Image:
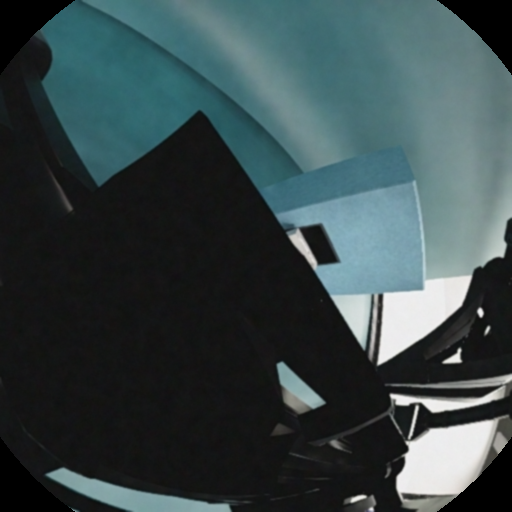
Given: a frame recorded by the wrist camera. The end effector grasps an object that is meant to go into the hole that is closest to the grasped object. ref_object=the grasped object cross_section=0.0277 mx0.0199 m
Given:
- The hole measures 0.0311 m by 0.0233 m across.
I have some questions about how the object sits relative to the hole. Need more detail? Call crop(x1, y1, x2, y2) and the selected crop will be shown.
crop(190, 150, 370, 330)
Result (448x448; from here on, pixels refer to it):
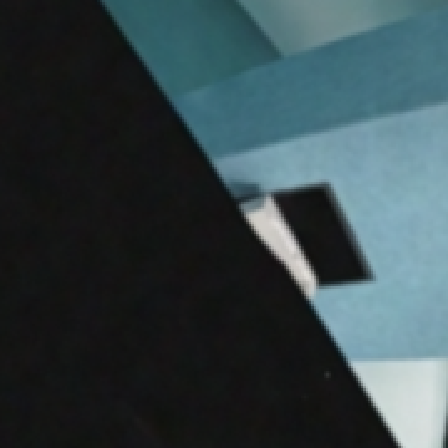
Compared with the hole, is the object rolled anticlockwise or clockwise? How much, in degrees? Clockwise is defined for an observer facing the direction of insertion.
4° anticlockwise
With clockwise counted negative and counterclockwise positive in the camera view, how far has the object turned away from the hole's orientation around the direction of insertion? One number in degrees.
+4°
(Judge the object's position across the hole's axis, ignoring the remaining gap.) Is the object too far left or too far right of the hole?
left
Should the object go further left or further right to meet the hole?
right
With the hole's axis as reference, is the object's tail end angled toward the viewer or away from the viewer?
toward
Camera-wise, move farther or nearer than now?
Nearer
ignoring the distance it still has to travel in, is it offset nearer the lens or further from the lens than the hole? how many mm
further from the lens, 1.1 mm
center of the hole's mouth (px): [270, 247]
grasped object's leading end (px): [225, 262]
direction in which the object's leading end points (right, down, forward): [0.33, -0.57, 0.75]
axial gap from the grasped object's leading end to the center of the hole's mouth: 6.4 mm
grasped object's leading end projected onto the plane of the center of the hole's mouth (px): [236, 237]
